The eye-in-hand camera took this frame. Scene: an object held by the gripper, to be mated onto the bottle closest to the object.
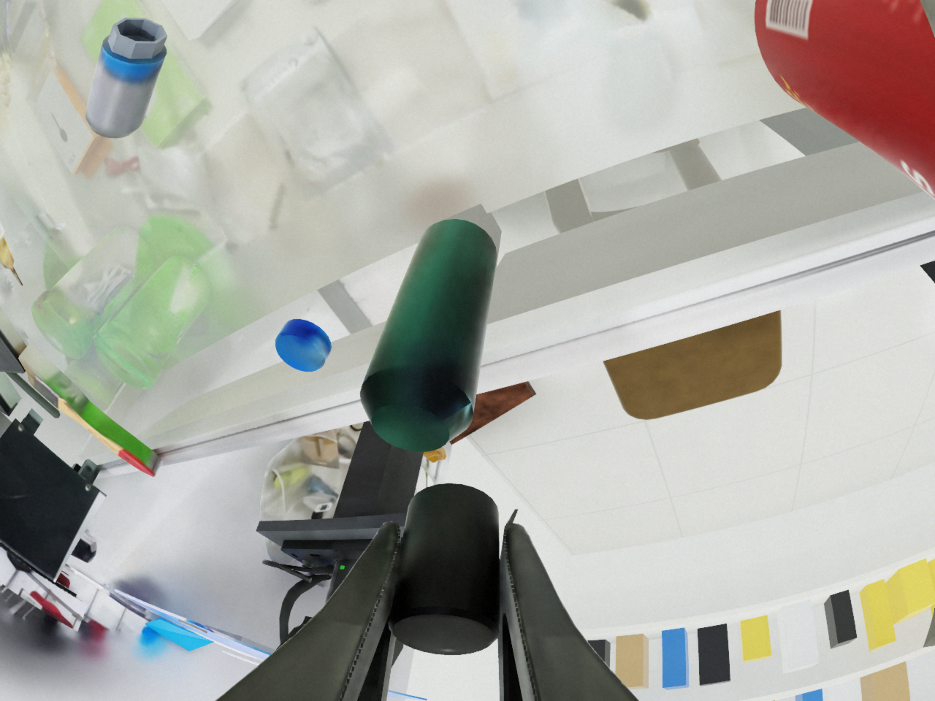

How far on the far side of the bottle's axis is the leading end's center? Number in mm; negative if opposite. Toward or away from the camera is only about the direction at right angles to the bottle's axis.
7
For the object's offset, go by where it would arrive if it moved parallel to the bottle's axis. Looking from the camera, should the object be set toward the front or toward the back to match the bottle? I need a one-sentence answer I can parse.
It should be set toward the front.
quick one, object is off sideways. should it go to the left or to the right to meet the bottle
to the left
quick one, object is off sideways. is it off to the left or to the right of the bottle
to the right
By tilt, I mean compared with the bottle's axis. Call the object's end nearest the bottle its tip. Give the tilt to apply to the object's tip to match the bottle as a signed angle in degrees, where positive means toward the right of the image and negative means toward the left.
+2°
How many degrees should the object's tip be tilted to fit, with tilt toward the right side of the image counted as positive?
2°
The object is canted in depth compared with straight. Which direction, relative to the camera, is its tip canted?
Away from the camera
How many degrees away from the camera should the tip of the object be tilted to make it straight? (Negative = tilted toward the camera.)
-15°
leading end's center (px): (453, 514)
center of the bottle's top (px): (409, 429)
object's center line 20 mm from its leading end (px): (447, 587)
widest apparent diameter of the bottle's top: 86 px
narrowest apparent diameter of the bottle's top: 48 px
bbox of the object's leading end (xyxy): [408, 483, 499, 541]
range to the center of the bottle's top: 10.9 cm
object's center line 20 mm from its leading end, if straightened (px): (439, 595)
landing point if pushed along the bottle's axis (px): (462, 457)
